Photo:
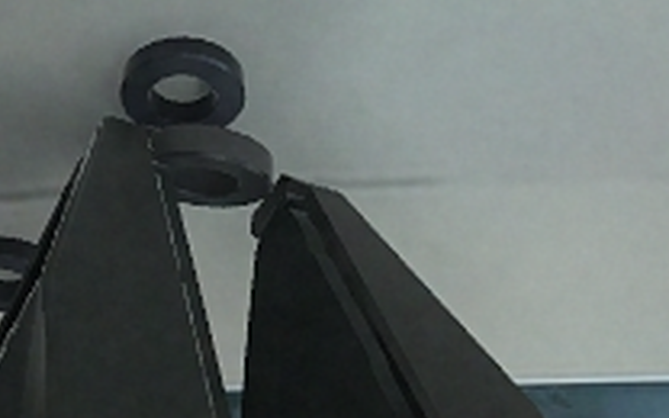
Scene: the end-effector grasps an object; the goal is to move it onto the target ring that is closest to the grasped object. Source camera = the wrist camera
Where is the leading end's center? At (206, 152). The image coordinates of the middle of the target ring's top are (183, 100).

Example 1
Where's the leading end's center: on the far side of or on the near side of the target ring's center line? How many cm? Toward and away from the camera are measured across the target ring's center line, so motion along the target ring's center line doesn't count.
0.00 cm
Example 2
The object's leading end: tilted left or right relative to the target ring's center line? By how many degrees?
right, 6°
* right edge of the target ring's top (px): (246, 100)
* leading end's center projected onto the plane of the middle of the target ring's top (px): (205, 100)
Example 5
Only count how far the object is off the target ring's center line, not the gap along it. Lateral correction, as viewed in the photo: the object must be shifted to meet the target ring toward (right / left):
Left
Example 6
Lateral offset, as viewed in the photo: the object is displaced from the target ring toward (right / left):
Right
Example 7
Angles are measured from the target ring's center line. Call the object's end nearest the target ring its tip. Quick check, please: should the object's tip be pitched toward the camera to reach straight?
No
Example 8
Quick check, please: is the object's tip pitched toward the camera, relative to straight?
Yes
